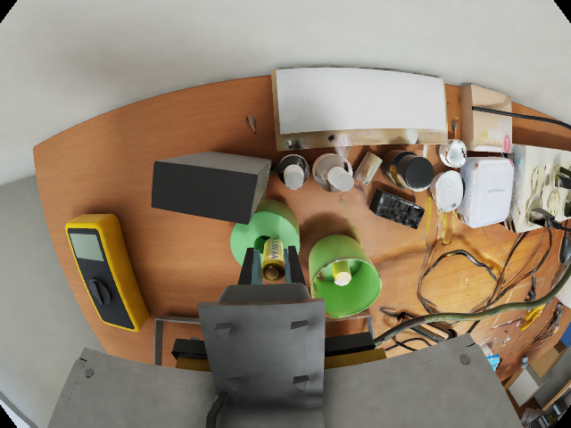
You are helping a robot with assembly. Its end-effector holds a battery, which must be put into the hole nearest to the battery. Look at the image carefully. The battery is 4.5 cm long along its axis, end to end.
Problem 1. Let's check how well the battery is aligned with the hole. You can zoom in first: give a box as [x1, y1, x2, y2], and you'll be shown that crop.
[220, 200, 320, 300]
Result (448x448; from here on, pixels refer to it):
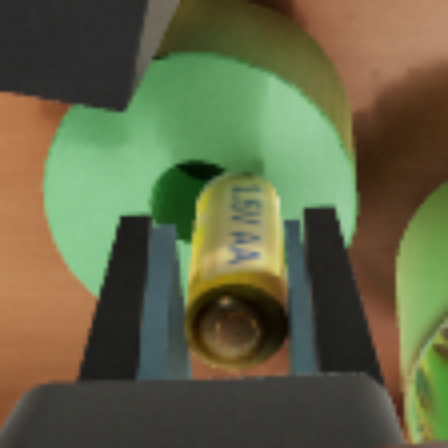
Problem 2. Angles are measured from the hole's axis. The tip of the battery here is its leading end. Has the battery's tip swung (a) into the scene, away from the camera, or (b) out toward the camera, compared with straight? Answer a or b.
a
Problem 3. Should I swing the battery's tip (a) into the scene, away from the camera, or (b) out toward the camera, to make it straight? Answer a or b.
b
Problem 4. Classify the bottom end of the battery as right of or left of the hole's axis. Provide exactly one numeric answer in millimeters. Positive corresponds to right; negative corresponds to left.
7.1
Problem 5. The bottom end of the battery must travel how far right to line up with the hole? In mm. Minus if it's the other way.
-7.1
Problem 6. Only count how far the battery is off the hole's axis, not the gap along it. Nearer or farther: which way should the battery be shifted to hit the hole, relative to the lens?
Farther
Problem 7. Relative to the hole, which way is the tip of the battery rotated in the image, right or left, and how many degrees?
Left, 3.0 degrees
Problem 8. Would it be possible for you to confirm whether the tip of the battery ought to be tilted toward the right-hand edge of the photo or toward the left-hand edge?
It ought to be tilted toward the right-hand edge.
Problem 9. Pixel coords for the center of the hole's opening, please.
(197, 205)
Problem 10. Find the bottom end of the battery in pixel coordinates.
(238, 208)
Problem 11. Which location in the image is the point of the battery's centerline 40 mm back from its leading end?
(237, 314)
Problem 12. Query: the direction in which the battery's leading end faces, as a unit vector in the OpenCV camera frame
[-0.04, -0.24, 0.97]
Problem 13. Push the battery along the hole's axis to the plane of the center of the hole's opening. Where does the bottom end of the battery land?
(240, 198)
